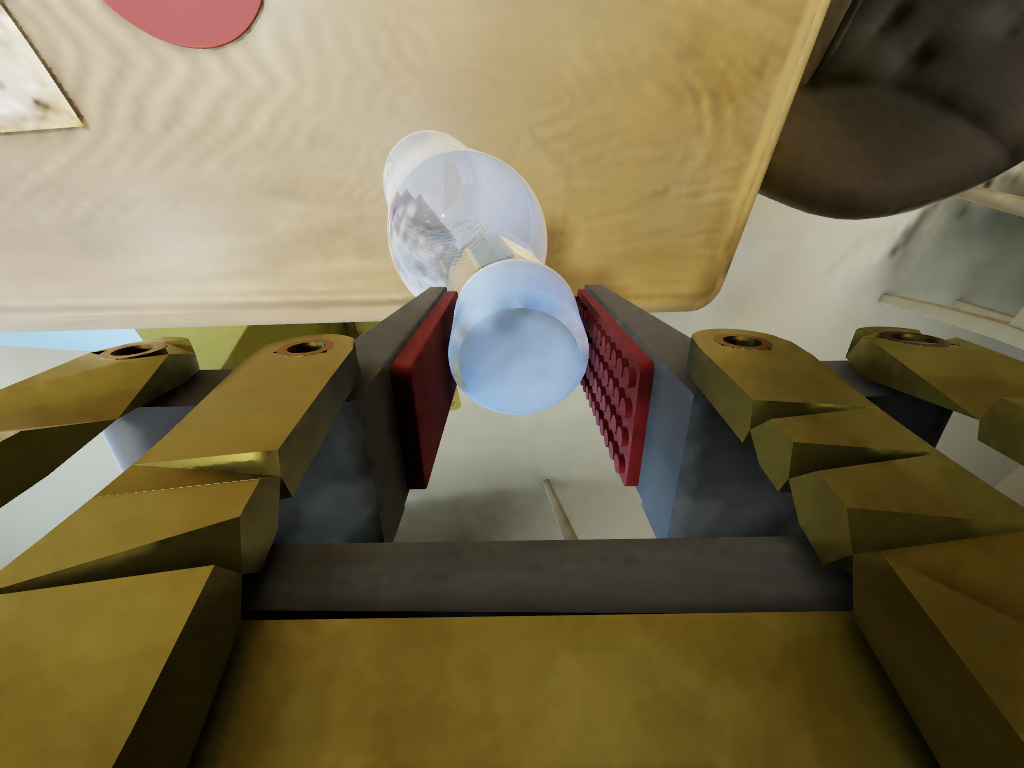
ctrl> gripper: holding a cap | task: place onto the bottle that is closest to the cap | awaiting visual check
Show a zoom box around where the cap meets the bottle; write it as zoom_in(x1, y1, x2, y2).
zoom_in(420, 230, 610, 420)
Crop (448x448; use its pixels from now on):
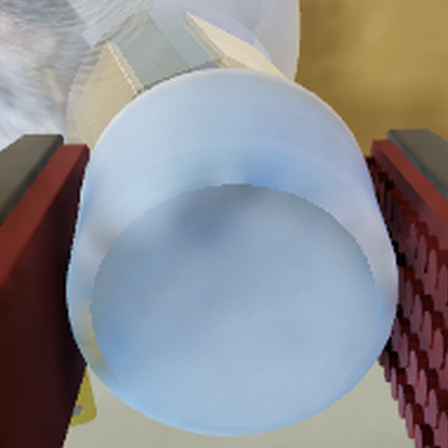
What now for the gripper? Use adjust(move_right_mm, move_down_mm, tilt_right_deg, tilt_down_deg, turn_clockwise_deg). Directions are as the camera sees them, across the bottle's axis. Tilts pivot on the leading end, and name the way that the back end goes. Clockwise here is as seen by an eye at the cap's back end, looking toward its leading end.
adjust(-0.1, -1.8, 13, -1, 0)
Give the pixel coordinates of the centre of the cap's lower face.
[226, 207]
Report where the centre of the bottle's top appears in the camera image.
[212, 173]
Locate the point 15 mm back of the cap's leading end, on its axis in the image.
[230, 275]
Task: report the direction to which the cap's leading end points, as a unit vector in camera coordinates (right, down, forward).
[-0.02, -0.58, 0.81]
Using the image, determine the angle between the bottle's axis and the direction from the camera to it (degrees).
27
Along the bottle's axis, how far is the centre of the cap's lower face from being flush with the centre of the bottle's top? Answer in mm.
5 mm
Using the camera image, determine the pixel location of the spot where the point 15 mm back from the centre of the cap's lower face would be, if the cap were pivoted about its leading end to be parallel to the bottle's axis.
[265, 271]
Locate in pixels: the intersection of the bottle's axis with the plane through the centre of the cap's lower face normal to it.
[225, 192]
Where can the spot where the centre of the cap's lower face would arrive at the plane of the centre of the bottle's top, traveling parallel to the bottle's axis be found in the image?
[213, 187]
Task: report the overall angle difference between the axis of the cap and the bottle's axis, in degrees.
13
